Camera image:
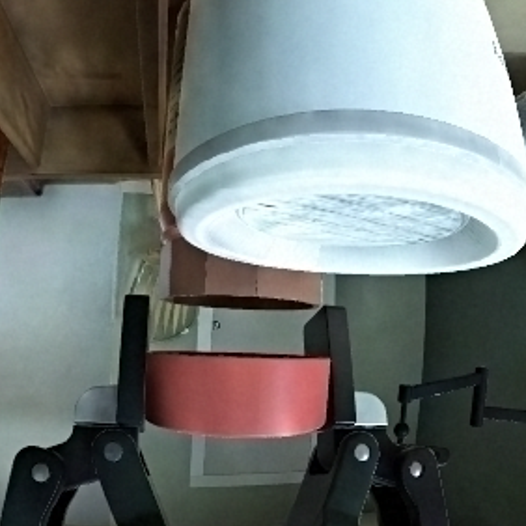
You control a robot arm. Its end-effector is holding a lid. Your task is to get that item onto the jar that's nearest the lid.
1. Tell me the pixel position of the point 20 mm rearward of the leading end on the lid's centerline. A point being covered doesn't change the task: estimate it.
[233, 420]
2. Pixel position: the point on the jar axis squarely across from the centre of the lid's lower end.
[237, 353]
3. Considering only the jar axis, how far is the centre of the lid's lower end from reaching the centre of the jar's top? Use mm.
15.5 mm
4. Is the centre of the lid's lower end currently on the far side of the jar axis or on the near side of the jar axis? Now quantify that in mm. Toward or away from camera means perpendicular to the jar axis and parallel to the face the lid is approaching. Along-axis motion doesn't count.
Unclear from this view: somewhere between 28.0 mm to the near side and 1.0 mm to the near side. I'd look again from closer, or from another side.
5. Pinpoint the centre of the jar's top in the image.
[239, 303]
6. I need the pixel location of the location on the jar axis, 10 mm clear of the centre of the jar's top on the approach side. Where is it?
[238, 335]
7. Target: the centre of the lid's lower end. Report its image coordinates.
[235, 354]
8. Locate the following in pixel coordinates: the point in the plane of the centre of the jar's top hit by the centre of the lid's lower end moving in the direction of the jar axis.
[238, 302]
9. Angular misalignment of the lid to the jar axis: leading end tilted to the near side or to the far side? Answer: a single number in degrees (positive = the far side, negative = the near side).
1
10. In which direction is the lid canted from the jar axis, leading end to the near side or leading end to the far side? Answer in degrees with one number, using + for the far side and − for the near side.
1
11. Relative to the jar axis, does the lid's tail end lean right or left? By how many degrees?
Right, 1°
